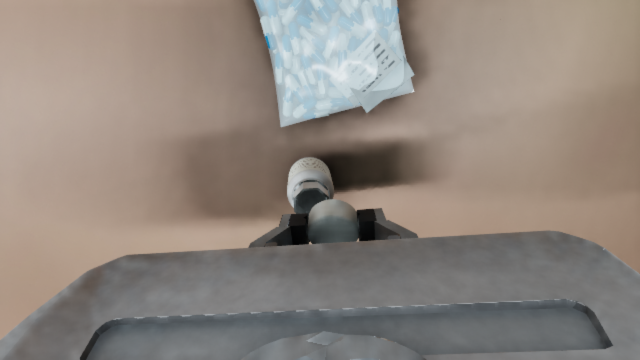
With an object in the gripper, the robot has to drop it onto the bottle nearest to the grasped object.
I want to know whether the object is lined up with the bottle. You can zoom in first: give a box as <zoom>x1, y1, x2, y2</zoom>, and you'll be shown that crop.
<zoom>280, 150, 390, 260</zoom>
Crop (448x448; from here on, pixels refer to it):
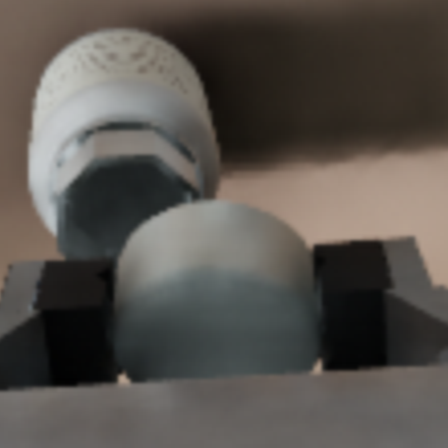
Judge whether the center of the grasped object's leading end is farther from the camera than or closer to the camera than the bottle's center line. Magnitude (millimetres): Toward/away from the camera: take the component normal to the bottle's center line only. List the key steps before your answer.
Leading end at [216, 276], bottle at [128, 222]
Gap along the axis ≈ 13.1 mm
Pushed straight on, it lands at [208, 237]
Its miss has a component of 25.8 px farther from the camera
Scale that way ≈ 5.69 px/mm
Offset = 25.8 / 5.69 = 4.5 mm
So: 4.5 mm farther
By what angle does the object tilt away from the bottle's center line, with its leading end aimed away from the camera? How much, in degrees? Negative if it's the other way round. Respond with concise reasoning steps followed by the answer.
If it were straight, the object would be seen about 29° from end-on
It's seen about 43° from end-on
Its tail end leans 43 - 29 = 14° farther from the camera, so its leading end points closer to the camera
So: -14
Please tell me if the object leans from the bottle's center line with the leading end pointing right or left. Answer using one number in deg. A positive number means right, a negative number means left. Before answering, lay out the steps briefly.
Leading end at [216, 276]
10 mm back along its center line: [215, 325]
If it were straight, that would be at [223, 311]
The difference has a component of 9.4 px left
At about 7.09 px/mm, that's 9.4 / 7.09 = 1.3 mm
Its tail end leans asin(1.3 / 10) = 7° that way, so its leading end points right
So: +7
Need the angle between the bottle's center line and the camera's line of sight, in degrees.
26
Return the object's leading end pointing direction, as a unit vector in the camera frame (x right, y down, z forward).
[0.05, -0.58, 0.81]
